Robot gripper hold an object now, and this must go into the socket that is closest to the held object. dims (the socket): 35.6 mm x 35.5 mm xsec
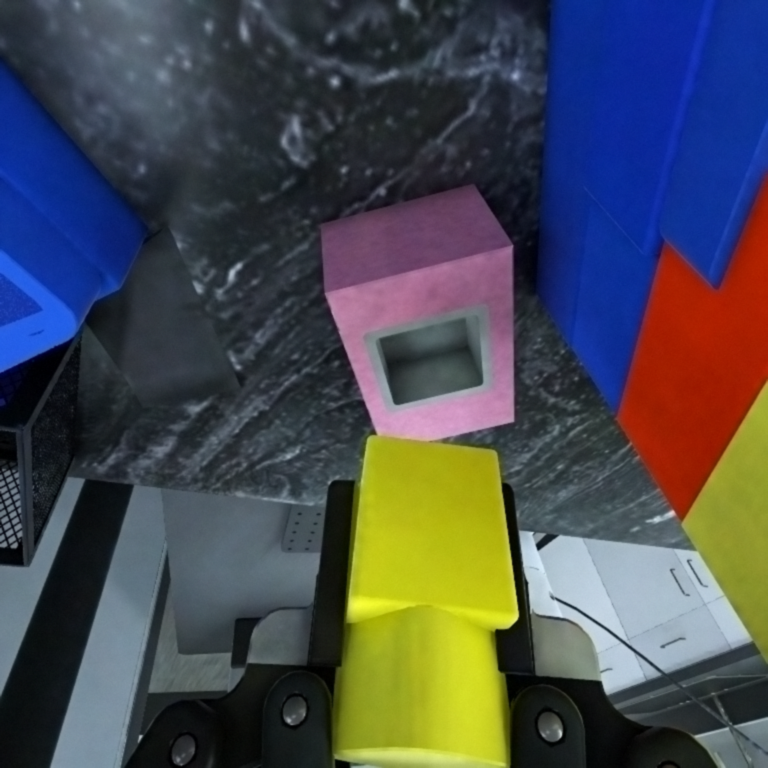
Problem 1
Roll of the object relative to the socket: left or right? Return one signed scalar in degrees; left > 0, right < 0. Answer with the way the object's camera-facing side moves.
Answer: -19

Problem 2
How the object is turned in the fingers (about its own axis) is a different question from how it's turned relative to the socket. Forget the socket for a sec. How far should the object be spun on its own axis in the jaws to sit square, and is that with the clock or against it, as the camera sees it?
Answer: 9 degrees against the clock

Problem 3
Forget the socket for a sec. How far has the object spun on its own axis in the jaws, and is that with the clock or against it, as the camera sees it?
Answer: 9 degrees with the clock

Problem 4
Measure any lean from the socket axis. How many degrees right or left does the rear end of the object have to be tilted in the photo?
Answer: 11° right.

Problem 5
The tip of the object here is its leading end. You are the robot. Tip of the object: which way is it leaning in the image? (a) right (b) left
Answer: a

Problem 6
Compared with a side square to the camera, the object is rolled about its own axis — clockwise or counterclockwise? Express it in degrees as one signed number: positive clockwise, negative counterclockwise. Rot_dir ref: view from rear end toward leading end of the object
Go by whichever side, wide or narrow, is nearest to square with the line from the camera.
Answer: +10

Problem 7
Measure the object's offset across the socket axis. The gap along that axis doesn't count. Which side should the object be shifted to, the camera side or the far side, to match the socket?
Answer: The far side, 12.8 mm.

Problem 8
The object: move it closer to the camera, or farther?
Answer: Farther

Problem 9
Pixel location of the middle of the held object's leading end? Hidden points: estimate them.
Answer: (422,477)

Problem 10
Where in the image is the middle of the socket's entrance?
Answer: (432,363)

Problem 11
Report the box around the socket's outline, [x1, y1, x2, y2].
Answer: [374, 313, 483, 406]

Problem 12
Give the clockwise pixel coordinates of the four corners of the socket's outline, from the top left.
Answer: (374,339), (478,313), (483,385), (394,406)

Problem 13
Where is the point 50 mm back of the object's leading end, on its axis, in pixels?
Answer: (420,706)

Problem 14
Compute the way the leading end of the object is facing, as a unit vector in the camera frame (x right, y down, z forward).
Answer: [0.07, -0.71, 0.70]

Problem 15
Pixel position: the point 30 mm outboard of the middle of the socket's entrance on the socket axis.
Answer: (451,427)

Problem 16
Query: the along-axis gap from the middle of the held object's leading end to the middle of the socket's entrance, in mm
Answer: 53.2 mm

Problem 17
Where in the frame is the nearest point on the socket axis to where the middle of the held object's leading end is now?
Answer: (470,491)

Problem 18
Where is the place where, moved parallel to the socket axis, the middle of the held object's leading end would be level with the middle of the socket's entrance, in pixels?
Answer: (394,346)
